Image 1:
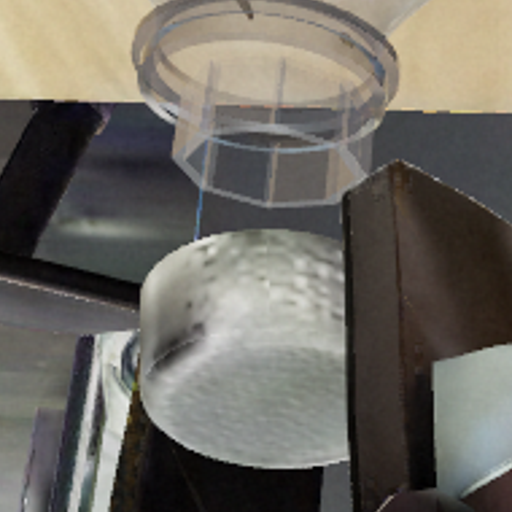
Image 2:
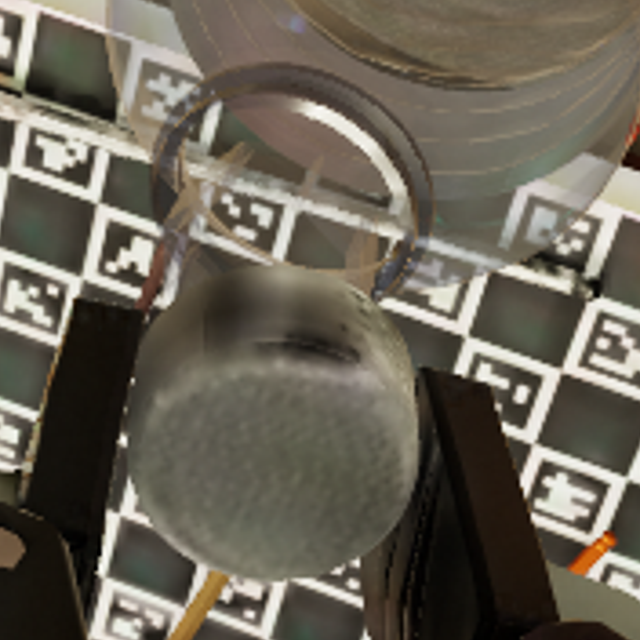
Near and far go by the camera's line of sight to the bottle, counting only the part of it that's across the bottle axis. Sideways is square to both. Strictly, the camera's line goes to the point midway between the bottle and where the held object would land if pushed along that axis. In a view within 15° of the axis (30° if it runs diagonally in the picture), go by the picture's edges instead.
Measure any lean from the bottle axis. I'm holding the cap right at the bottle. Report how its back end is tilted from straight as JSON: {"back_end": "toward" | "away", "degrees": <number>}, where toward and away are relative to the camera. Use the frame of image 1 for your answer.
{"back_end": "toward", "degrees": 15}
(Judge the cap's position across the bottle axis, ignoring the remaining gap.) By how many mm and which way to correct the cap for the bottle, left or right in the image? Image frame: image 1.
2 mm left
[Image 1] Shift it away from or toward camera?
Away
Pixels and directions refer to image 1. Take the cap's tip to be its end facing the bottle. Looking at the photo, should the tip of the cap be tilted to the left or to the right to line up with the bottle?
To the right.
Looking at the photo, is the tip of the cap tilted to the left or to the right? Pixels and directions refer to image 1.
To the left.
